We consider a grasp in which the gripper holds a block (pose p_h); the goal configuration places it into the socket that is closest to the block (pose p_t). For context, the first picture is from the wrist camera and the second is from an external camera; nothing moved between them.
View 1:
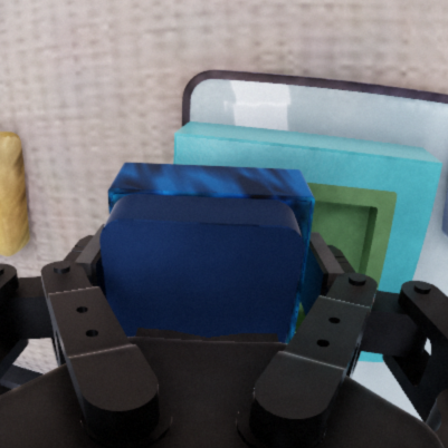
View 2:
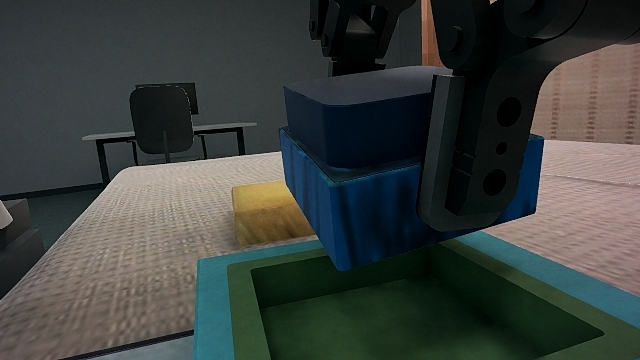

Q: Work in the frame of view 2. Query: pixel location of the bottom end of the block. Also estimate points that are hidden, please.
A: (392, 198)
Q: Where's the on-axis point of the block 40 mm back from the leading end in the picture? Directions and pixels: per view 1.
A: (209, 309)
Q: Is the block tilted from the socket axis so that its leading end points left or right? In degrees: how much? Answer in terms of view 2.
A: 0 deg
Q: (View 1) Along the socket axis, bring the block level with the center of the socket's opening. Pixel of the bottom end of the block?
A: (219, 224)
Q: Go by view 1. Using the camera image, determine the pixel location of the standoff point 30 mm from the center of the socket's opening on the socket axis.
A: (288, 310)
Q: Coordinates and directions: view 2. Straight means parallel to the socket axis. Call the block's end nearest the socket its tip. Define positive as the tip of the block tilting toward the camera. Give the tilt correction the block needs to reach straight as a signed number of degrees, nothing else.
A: 11
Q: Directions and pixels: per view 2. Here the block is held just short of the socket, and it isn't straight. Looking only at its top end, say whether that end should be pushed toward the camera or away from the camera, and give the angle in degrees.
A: Away from the camera, 11°
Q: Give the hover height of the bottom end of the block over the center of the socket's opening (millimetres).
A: 17.7 mm
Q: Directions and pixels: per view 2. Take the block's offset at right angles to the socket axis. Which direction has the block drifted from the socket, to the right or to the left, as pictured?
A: It has drifted to the right.
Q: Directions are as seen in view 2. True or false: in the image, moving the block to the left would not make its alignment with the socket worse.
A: True
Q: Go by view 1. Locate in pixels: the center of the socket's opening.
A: (289, 270)
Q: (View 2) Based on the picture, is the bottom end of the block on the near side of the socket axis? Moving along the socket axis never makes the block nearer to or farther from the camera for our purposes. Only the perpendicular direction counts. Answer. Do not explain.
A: no
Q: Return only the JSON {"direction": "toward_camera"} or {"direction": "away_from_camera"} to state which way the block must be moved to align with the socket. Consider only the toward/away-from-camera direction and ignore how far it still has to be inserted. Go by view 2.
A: {"direction": "toward_camera"}
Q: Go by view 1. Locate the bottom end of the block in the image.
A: (211, 242)
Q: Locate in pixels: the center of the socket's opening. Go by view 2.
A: (388, 297)
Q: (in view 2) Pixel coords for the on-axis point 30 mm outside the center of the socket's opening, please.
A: (384, 187)
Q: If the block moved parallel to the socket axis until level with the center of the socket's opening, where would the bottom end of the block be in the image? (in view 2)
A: (393, 246)
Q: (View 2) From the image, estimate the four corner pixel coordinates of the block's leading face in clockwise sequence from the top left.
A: (281, 185), (421, 156), (544, 217), (338, 273)
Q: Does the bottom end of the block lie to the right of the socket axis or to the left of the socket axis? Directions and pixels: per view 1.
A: left
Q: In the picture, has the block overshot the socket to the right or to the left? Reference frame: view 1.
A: It has overshot to the left.
